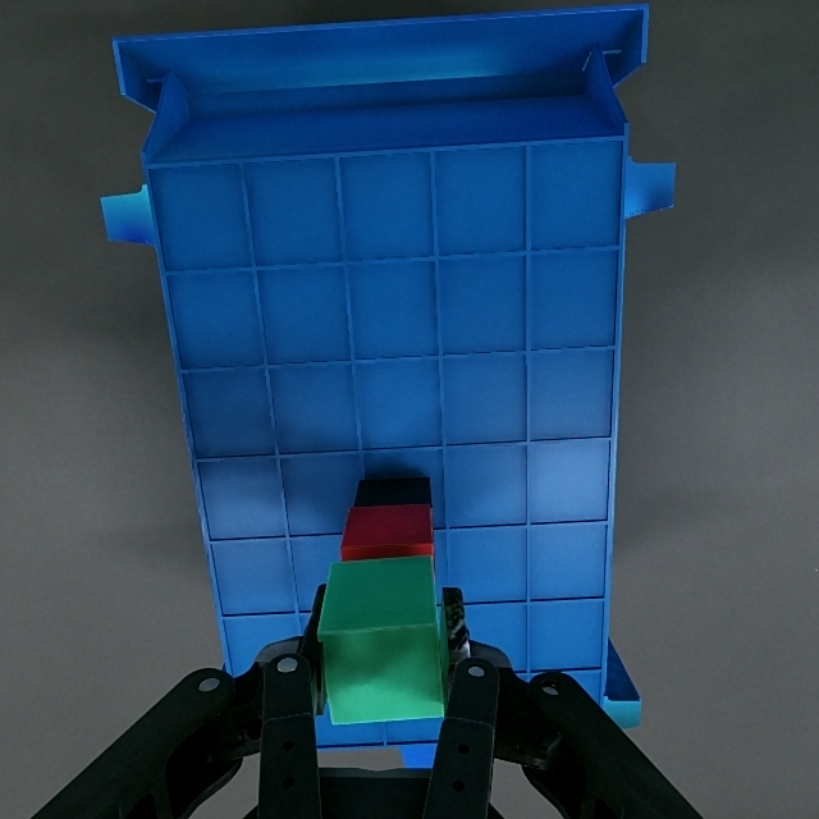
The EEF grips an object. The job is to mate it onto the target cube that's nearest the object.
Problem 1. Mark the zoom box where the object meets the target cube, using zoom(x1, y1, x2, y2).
zoom(230, 460, 500, 730)
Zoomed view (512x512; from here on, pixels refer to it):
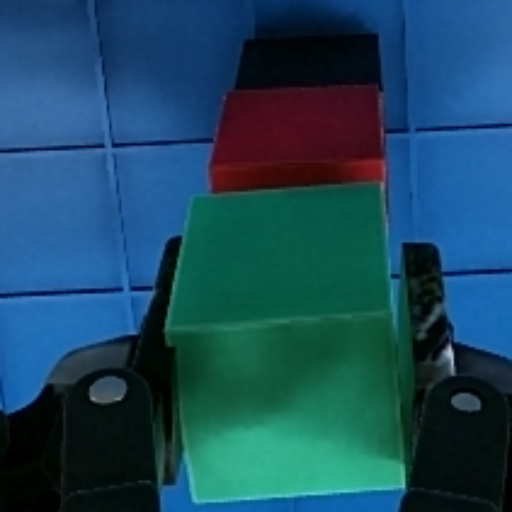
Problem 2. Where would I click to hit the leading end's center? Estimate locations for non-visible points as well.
[295, 266]
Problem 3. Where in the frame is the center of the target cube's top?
[301, 240]
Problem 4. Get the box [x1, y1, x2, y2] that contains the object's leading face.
[190, 179, 394, 348]
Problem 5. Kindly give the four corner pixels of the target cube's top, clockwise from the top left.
[206, 165], [385, 157], [392, 312], [220, 320]
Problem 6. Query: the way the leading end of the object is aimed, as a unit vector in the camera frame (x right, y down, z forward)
[-0.01, -0.33, 0.94]
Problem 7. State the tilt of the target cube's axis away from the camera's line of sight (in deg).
32.8°
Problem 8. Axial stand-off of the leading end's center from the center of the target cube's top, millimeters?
15.3 mm
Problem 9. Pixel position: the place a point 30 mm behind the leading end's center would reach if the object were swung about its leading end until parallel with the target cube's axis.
[287, 377]
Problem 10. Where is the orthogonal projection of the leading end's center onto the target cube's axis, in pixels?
[298, 287]
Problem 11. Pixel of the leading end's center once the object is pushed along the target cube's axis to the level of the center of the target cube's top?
[298, 221]
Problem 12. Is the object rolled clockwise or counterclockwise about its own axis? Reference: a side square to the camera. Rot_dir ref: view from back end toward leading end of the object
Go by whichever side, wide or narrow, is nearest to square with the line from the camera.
counterclockwise
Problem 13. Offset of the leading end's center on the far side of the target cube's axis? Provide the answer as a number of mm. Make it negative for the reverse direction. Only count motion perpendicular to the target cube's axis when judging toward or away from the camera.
-4.3
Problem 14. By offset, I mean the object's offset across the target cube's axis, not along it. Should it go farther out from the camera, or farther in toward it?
Farther out from the camera, 4.3 mm.
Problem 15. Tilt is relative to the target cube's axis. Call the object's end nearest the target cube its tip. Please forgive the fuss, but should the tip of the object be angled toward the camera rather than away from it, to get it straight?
No
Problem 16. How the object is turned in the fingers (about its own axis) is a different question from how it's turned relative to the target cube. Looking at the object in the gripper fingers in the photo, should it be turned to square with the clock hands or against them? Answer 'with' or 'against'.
with
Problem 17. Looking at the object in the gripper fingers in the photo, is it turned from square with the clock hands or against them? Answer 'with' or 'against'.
against
